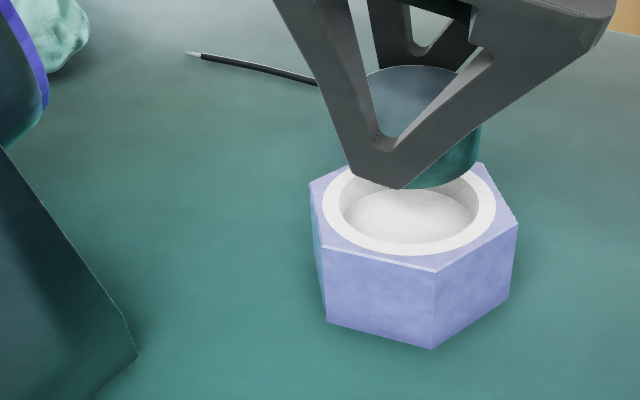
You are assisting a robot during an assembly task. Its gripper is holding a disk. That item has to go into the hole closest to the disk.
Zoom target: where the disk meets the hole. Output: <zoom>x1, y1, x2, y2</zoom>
<zoom>260, 50, 520, 310</zoom>
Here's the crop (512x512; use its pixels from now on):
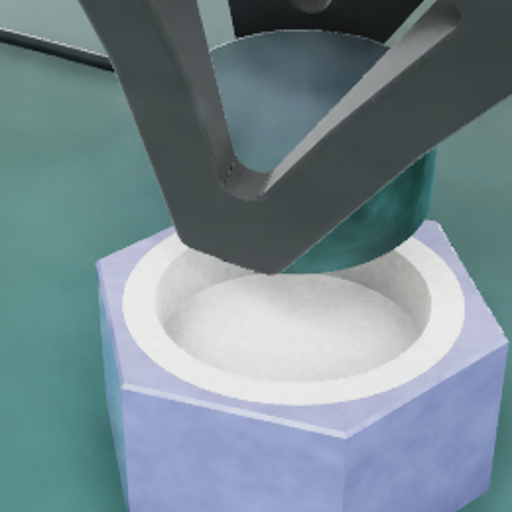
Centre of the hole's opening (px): [291, 296]
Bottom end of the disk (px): [297, 188]
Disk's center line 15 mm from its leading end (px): [297, 102]
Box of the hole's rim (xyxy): [154, 223, 431, 382]
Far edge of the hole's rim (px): [293, 222]
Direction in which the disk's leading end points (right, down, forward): [0.09, 0.74, 0.67]
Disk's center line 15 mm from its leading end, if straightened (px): [299, 95]
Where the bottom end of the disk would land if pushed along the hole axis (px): [295, 255]
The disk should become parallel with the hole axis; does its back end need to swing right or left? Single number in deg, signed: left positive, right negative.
-1
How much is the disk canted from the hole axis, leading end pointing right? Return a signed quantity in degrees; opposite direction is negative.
1
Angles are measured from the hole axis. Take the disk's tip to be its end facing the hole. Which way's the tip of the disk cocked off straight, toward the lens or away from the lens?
Away
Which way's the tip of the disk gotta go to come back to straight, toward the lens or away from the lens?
Toward
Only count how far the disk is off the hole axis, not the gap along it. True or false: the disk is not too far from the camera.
False
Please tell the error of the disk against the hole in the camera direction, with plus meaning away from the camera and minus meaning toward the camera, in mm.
+10.6 mm
